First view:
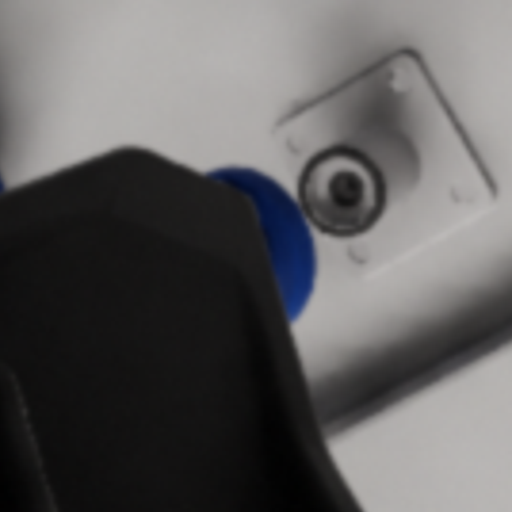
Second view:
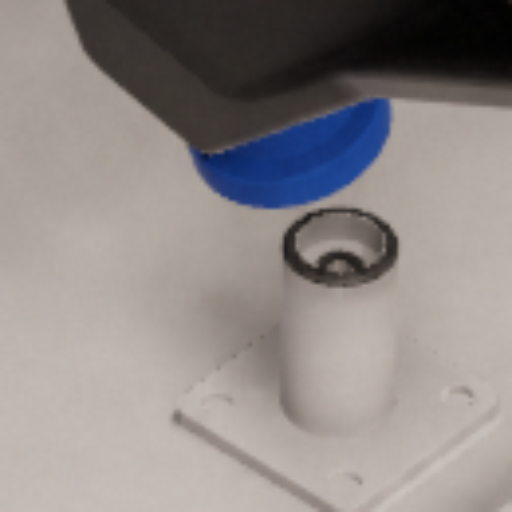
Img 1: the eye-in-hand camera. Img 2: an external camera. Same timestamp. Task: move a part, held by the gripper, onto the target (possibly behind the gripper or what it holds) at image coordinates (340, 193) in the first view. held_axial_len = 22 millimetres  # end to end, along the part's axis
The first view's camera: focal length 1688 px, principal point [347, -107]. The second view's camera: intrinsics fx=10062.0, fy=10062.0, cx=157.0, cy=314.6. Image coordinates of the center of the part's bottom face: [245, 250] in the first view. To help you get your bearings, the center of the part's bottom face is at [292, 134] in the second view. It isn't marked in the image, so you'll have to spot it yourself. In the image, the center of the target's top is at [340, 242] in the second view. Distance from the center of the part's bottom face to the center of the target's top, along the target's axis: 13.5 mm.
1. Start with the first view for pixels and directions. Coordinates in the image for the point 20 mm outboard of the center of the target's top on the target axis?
[274, 236]
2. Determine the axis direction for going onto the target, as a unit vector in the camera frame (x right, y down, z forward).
[0.26, 0.00, 0.97]
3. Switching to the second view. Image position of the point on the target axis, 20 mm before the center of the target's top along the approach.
[345, 28]
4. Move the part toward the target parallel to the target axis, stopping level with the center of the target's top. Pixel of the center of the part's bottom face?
[290, 278]
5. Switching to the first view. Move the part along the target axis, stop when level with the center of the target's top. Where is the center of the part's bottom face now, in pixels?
[292, 220]
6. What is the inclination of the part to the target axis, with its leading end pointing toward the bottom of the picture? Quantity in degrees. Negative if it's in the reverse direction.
-3
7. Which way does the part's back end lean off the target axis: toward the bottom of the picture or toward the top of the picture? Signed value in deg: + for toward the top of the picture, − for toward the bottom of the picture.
-3
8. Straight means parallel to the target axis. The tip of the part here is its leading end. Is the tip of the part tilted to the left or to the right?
The tip is tilted to the right.
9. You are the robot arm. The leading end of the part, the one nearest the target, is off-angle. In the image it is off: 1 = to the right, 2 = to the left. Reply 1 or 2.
1
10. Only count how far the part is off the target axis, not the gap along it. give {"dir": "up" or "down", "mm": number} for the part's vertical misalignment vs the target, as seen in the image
{"dir": "down", "mm": 3}
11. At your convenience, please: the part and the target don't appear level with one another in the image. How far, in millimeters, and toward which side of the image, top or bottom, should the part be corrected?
Toward the top, 3 mm
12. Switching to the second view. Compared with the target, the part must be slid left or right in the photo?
Right
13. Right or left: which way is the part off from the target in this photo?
It's off to the left.
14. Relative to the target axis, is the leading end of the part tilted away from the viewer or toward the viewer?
away
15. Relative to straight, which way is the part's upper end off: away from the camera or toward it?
Its upper end is off toward the camera.
